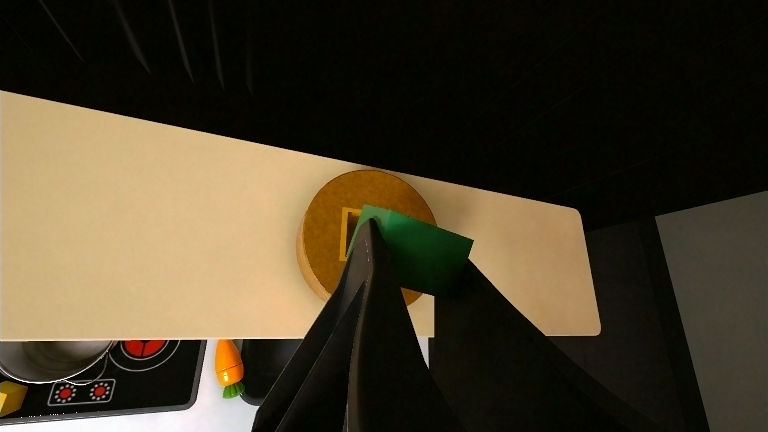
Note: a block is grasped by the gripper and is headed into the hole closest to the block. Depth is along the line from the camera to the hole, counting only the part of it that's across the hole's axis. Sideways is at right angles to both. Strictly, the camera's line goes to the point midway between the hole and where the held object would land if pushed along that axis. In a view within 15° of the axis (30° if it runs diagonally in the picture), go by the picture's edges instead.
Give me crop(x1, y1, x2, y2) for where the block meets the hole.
crop(260, 110, 470, 320)
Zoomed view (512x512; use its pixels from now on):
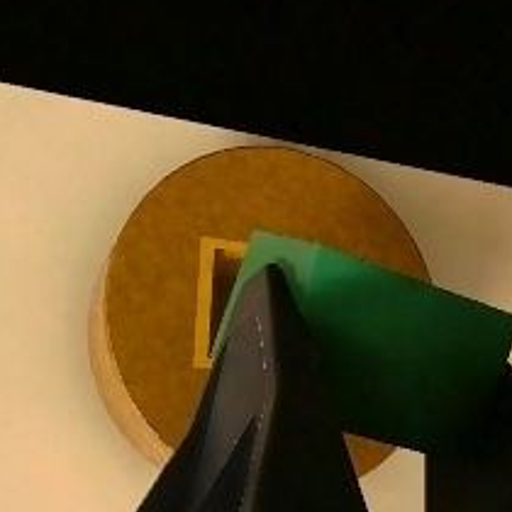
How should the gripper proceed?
Tilt the block's tail end 18 degrees up in the image and 13 degrees farther from the camera, pivoting on its leading end. Turn it 11 degrees counterclockwise, as seen from its tail end. Shift the block 5.0 mm up in the image and 10.6 mm farther from the camera. Then guide it straight in.
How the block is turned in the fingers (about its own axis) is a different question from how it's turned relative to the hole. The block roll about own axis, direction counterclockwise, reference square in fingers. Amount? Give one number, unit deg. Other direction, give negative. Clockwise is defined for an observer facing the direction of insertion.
-1
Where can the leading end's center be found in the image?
(317, 319)
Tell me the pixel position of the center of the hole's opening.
(287, 310)
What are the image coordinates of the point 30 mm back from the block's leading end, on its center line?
(380, 351)
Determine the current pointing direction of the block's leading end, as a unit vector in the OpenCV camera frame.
[-0.33, -0.10, 0.94]
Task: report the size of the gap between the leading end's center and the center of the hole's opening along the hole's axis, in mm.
33.7 mm
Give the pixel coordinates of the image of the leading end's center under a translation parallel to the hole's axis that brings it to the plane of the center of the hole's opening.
(261, 347)
